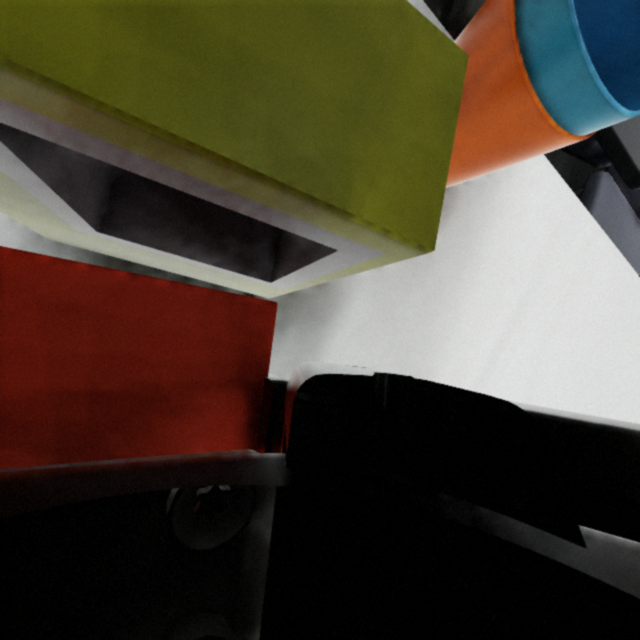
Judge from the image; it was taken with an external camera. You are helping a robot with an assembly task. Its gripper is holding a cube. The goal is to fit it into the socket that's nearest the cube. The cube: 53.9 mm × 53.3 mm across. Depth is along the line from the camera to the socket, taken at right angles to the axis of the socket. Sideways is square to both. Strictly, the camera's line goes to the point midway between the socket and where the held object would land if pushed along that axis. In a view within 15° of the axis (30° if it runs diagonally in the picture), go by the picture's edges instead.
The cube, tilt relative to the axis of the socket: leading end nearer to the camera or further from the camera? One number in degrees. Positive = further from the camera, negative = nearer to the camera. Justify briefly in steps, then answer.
Leading end at [153, 297]
30 mm back along its center line: [131, 409]
If it were straight, that would be at [124, 406]
The difference has a component of 3.4 px nearer to the camera
At about 1.16 px/mm, that's 3.4 / 1.16 = 2.9 mm
Its back end leans asin(2.9 / 30) = 6° that way, so its leading end points further from the camera
So: 6

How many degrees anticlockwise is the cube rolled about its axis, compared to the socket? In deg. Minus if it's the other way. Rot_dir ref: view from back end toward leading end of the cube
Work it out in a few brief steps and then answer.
Across its leading end, its midline runs from [22, 273] to [250, 314]
Matched to the socket, that would run from [24, 274] to [251, 313]
So it's rolled about 2° clockwise
So: -2

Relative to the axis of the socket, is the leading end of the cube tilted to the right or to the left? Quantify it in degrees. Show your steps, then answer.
Leading end at [153, 297]
30 mm back along its center line: [131, 409]
If it were straight, that would be at [124, 406]
The difference has a component of 8.0 px to the right
At about 4.48 px/mm, that's 8.0 / 4.48 = 1.8 mm
Its back end leans asin(1.8 / 30) = 3° that way, so its leading end points to the left
So: Left, 3°

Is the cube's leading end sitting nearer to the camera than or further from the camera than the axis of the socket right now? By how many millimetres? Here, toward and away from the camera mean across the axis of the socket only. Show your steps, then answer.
Leading end at [153, 297], socket at [194, 239]
Gap along the axis ≈ 16.0 mm
Pushed straight in, it lands at [168, 242]
Its miss has a component of 10.8 px further from the camera
Scale that way ≈ 0.88 px/mm
Offset = 10.8 / 0.88 = 12.3 mm
So: Further, 12.3 mm

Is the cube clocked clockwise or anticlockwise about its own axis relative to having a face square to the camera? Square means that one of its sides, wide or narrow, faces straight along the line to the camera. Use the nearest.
Anticlockwise
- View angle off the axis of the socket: 76°
